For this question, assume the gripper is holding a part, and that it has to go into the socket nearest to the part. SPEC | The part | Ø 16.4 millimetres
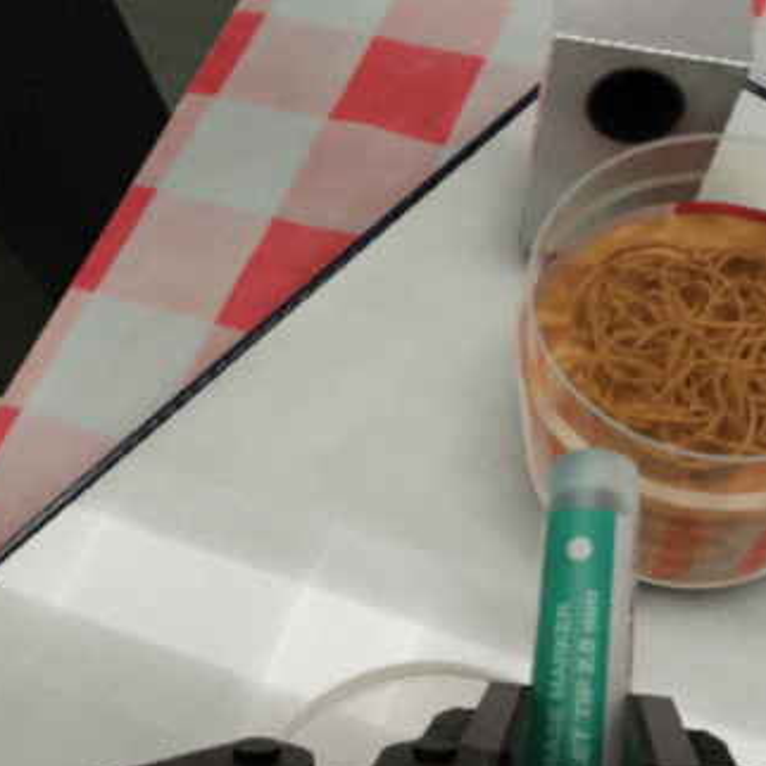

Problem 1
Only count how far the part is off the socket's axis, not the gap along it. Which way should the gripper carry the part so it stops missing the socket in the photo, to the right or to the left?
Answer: It should carry it to the right.
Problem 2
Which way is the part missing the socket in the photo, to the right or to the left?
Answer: It's missing it to the left.
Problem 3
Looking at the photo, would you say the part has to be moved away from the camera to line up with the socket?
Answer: Yes
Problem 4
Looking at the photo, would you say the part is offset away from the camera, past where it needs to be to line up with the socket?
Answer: No
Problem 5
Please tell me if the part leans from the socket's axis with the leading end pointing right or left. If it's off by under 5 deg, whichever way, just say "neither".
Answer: neither
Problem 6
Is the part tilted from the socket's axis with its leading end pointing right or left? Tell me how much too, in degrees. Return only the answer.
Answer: 0 deg
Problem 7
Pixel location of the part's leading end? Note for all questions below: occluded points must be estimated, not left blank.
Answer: (595, 463)
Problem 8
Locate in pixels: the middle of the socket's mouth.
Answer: (634, 107)
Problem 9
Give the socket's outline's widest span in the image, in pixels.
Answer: 90 px
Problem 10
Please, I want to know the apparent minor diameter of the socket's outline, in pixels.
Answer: 69 px
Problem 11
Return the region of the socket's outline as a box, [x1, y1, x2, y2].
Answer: [590, 71, 679, 140]
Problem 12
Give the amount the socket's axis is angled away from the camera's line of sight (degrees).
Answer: 43 deg
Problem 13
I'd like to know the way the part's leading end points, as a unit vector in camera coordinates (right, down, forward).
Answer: [0.11, -0.90, 0.41]
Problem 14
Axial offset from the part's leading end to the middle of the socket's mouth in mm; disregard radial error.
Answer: 91.0 mm
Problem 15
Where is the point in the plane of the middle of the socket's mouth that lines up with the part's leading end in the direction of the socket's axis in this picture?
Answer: (624, 92)
